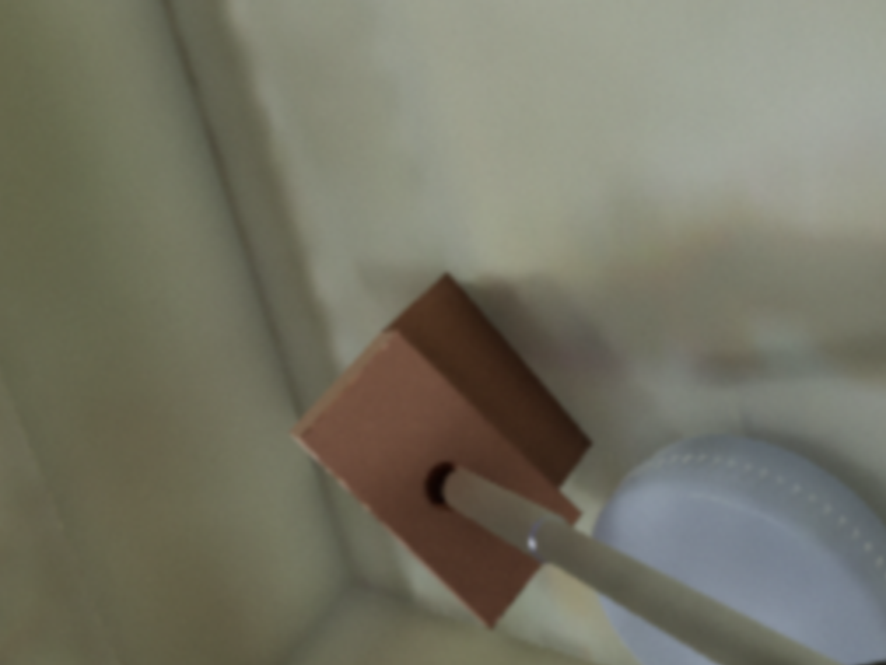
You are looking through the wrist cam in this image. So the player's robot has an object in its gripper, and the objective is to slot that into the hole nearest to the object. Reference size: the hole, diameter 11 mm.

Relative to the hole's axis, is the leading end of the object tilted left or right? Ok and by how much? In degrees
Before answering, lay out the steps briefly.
Leading end at x=461, y=489
50 mm back along its center line: x=552, y=540
If it were straight, that would be at x=531, y=520
The difference has a component of 20.5 px right
At about 5.53 px/mm, that's 20.5 / 5.53 = 3.7 mm
Its rear end leans asin(3.7 / 50) = 4° that way, so its leading end points left
Final answer: Left, 4 degrees
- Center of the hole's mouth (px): x=447, y=486
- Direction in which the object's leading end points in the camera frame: [-0.28, 0.16, 0.95]
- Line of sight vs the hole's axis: 15 degrees
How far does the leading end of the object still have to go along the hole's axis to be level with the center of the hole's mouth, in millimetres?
Can't tell exactly from nearly end-on: roughly 12 to 41 mm. A side view would help.
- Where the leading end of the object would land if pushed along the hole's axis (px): x=436, y=478
